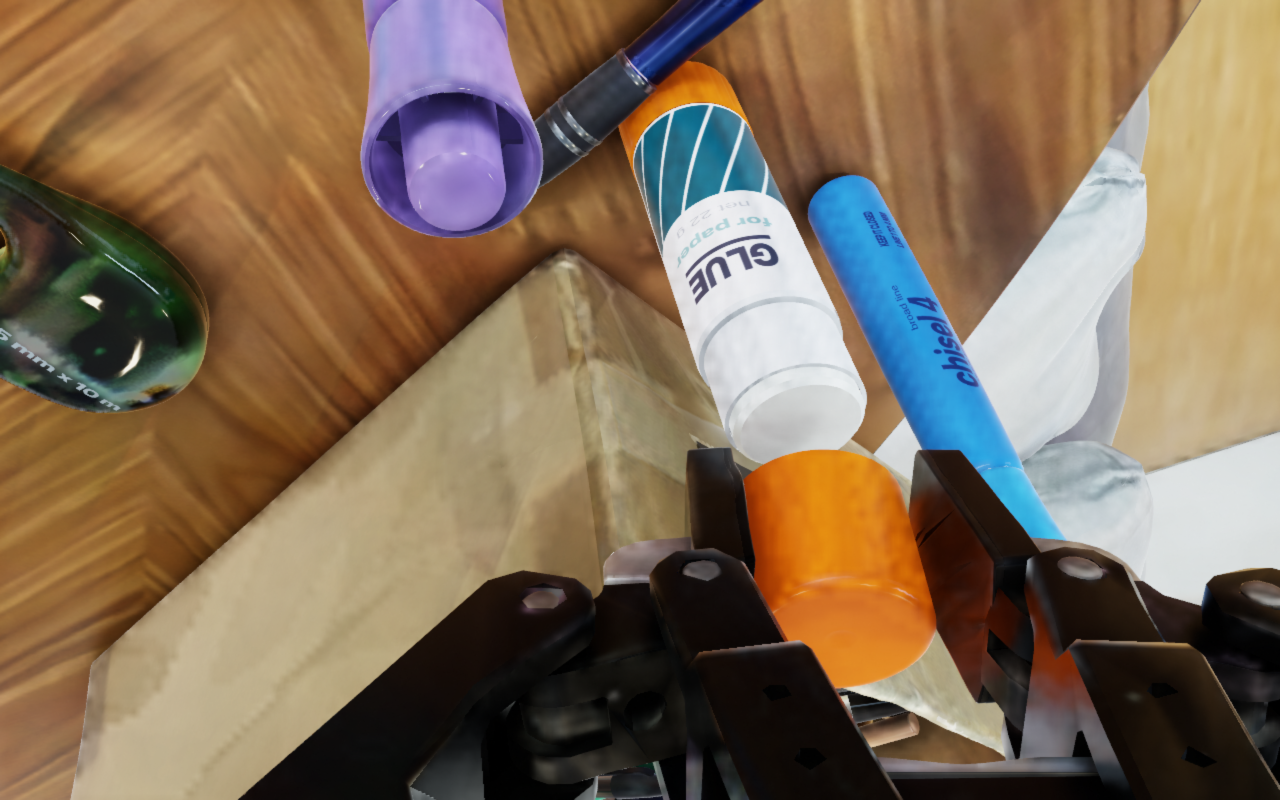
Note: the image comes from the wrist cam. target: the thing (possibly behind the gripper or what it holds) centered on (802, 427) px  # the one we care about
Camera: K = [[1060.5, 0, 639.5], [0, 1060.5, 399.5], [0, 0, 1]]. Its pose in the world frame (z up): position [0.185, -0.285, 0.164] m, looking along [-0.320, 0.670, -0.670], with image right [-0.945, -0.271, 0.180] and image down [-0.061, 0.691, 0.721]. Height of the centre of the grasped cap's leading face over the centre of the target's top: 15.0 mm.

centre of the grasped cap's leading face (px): [815, 507]
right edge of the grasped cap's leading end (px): [901, 487]
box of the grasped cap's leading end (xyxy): [728, 447, 902, 561]
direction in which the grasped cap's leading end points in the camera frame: [0.00, -0.67, 0.74]
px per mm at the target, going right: 6.0
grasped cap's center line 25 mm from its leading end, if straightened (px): [865, 644]
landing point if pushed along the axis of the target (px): [789, 438]
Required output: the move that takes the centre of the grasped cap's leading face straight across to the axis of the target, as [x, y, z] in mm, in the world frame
[-1.3, -2.7, 0.0]
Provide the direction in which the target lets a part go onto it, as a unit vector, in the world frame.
[0.00, 0.00, -1.00]
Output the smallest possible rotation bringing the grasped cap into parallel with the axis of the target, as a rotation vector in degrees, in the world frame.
[-2, -11, 0]
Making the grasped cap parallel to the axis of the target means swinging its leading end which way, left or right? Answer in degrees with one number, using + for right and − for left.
-8
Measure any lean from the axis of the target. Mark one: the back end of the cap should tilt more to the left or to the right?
right
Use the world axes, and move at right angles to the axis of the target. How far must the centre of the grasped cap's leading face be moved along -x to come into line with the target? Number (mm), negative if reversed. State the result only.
+1.3
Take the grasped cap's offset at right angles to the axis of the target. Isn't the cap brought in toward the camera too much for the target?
No
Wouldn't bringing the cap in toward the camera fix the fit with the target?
Yes
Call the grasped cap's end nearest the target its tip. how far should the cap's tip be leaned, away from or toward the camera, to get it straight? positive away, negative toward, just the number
-8°
